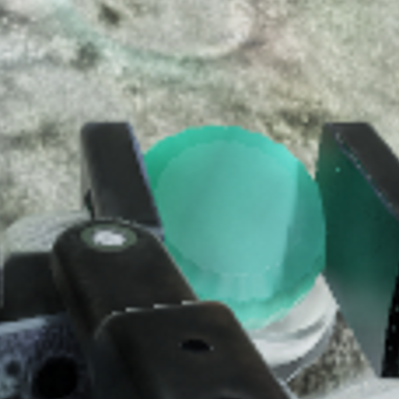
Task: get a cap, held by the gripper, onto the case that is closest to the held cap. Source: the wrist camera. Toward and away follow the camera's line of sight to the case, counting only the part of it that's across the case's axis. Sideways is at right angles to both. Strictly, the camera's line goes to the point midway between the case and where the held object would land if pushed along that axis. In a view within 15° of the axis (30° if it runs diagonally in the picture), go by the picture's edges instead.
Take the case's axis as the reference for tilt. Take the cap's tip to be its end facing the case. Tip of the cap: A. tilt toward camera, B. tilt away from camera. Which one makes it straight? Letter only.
A
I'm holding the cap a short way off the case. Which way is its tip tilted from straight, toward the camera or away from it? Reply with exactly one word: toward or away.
away
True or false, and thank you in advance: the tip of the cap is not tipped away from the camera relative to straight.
False
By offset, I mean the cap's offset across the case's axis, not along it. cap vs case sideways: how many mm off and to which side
7.9 mm, left
